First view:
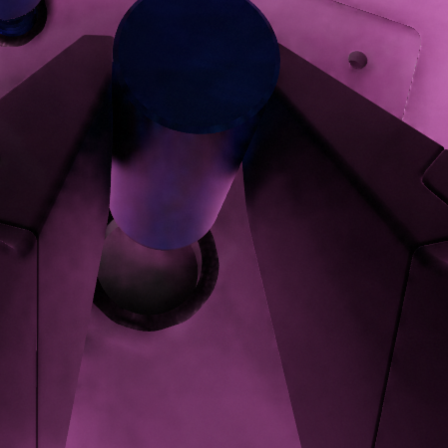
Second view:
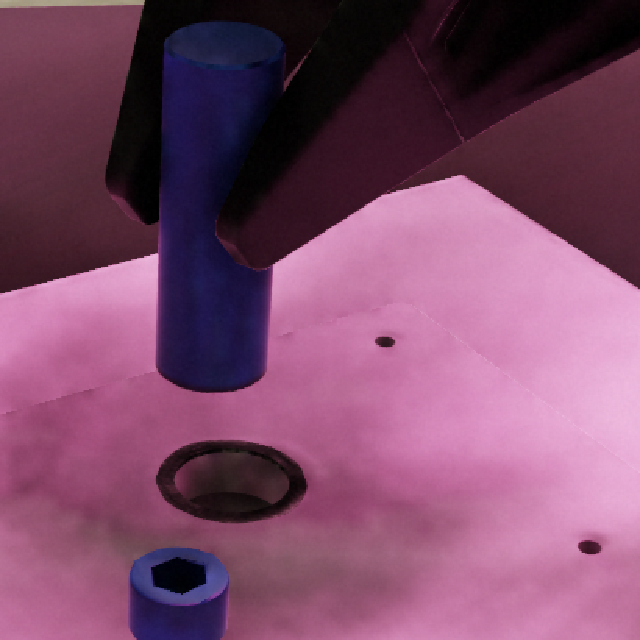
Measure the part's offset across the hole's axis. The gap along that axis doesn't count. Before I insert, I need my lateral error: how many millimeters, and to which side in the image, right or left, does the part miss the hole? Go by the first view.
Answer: 1.3 mm, right

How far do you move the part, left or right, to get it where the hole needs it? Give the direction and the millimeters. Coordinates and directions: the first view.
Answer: 1.3 mm left

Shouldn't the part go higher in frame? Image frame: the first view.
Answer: No
